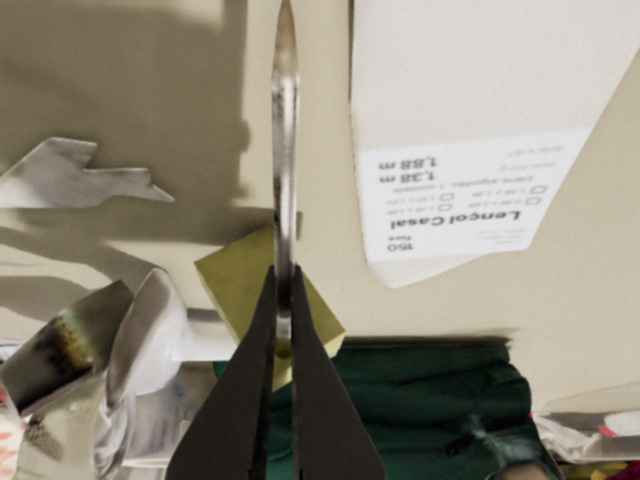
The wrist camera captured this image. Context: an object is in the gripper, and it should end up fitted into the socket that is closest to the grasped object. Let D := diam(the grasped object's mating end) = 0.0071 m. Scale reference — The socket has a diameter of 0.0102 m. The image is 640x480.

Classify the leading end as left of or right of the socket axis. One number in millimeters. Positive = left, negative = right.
0
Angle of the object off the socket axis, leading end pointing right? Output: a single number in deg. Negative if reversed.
1
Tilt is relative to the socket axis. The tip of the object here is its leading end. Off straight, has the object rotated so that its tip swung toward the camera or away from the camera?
Toward the camera
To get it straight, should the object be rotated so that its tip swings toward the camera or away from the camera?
Away from the camera
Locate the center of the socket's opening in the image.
(284, 347)
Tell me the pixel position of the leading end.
(284, 333)
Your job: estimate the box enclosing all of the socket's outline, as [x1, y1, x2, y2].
[273, 337, 295, 358]
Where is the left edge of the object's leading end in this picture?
(275, 333)
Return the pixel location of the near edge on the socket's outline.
(284, 358)
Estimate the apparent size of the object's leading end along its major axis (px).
17 px
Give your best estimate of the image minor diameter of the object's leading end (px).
14 px
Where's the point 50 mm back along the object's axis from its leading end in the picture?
(284, 245)
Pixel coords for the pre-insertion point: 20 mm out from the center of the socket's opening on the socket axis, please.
(285, 333)
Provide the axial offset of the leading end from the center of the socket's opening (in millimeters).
22 mm
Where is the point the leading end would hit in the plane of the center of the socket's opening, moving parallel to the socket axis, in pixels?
(283, 349)
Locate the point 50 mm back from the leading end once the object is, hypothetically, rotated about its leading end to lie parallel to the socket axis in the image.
(286, 280)
